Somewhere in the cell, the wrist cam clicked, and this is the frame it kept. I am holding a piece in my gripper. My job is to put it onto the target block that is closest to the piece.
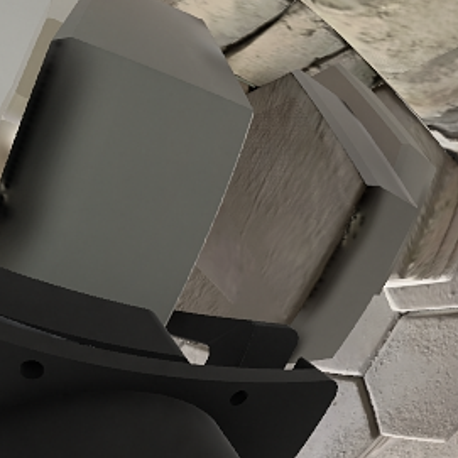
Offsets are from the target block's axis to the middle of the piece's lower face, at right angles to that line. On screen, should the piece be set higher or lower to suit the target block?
higher

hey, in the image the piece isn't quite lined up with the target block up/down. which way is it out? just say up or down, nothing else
down

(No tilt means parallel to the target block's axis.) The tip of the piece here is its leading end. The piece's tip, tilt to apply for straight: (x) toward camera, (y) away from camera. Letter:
y

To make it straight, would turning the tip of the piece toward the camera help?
No

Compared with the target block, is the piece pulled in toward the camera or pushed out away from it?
Pulled in

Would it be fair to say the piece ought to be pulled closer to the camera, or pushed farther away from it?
pushed
